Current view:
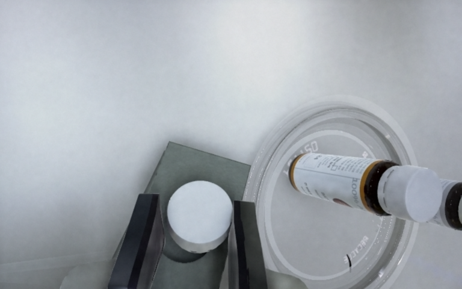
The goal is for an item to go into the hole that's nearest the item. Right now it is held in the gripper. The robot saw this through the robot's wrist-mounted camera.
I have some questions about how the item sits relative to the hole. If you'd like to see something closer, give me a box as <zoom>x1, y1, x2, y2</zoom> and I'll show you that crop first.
<zoom>110, 129, 270, 289</zoom>
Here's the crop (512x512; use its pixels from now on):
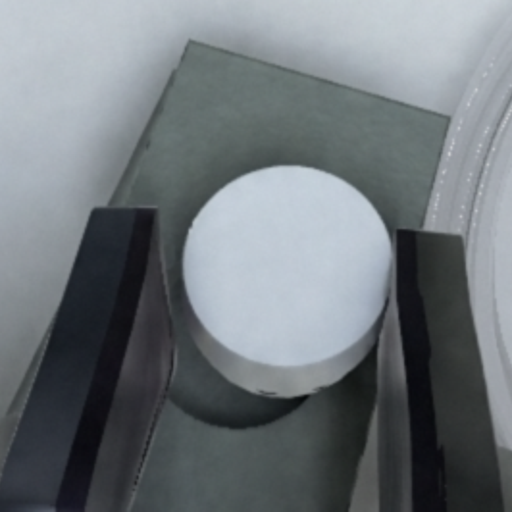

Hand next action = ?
Tilt the item's back end 6 degrees down in the image, pivoting on its leading end. Shift the item 4.8 mm left. Then slide it straight in.
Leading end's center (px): (285, 302)
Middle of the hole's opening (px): (241, 328)
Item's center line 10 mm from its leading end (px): (288, 272)
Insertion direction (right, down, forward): [-0.12, 0.42, 0.90]

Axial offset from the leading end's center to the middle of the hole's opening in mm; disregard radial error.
Hard to tell from nearly end-on: probably 6 to 21 mm. A side view would help.
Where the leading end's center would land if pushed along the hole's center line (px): (280, 328)
